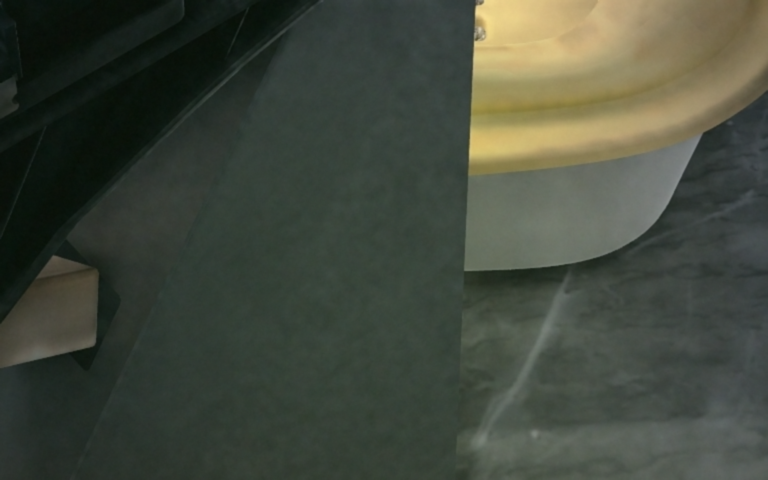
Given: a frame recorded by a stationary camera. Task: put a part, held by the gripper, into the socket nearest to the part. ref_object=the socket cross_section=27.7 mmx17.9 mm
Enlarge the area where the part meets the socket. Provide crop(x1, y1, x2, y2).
crop(0, 170, 260, 430)
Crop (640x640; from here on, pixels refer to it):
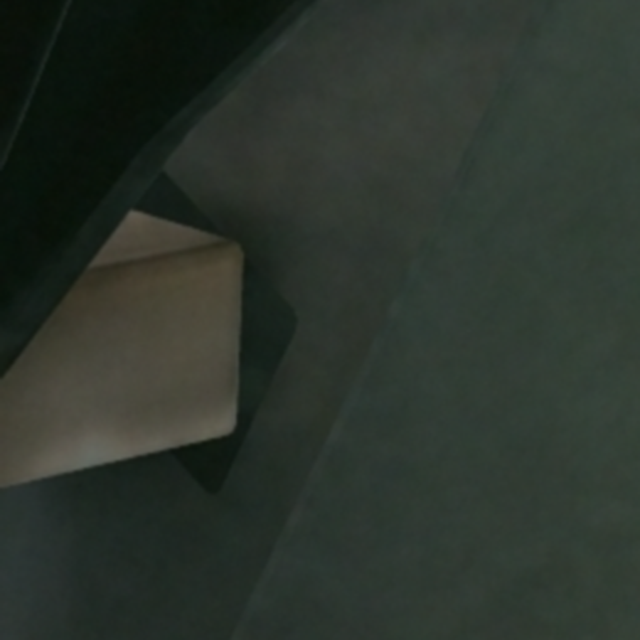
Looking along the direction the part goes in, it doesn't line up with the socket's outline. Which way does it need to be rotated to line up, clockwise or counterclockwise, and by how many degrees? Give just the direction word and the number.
clockwise 24.7
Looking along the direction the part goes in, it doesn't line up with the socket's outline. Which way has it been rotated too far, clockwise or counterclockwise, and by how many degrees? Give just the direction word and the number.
counterclockwise 24.7
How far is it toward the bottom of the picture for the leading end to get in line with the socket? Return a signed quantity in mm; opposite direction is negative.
0
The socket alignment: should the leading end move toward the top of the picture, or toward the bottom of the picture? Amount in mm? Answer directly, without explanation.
0 mm
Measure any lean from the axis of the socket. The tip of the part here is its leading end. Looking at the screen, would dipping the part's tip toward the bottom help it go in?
Yes
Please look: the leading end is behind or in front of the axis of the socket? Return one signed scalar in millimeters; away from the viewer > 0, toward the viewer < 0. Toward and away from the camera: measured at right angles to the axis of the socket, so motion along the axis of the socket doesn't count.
0
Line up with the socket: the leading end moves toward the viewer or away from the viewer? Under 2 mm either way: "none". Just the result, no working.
none
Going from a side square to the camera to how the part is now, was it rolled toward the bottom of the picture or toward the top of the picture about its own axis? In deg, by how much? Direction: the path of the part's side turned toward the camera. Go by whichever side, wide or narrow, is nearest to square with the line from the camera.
20.2° down
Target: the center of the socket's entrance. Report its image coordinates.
(157, 300)
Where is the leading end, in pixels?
(133, 303)
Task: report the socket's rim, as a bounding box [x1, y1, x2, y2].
[19, 103, 301, 501]
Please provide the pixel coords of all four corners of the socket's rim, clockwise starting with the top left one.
(100, 103), (301, 317), (214, 501), (19, 285)
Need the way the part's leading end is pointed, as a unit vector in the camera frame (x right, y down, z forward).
[0.64, -0.14, 0.76]
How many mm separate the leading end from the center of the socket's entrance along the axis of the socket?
2 mm
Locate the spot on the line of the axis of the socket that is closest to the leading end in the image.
(135, 302)
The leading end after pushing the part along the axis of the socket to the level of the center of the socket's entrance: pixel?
(154, 301)
